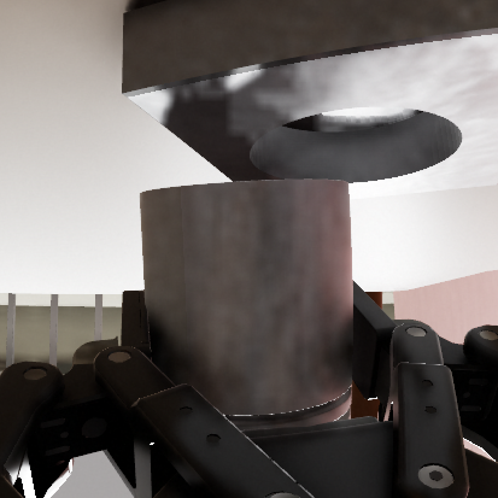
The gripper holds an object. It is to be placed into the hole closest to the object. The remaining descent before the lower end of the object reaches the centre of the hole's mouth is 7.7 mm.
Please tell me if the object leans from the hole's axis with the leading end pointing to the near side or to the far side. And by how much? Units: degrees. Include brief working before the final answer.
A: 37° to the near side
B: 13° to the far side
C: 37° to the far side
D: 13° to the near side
If it were straight, the object would be seen about 74° from end-on
It's seen about 87° from end-on
Its rear end leans 87 - 74 = 13° to the far side, so its leading end points to the near side
So: D

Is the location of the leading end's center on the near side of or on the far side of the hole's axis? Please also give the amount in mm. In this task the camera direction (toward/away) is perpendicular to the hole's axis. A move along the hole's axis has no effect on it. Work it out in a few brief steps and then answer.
Leading end at (244, 188), hole at (356, 152)
Gap along the axis ≈ 7.7 mm
Pushed straight in, it lands at (242, 161)
Its miss has a component of 2.3 px to the far side
Scale that way ≈ 1.19 px/mm
Offset = 2.3 / 1.19 = 1.9 mm
So: 1.9 mm to the far side
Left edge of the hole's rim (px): (250, 159)
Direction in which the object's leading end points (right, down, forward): [-0.05, -1.00, -0.03]
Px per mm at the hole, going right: 3.5
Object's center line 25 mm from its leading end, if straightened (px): (246, 277)
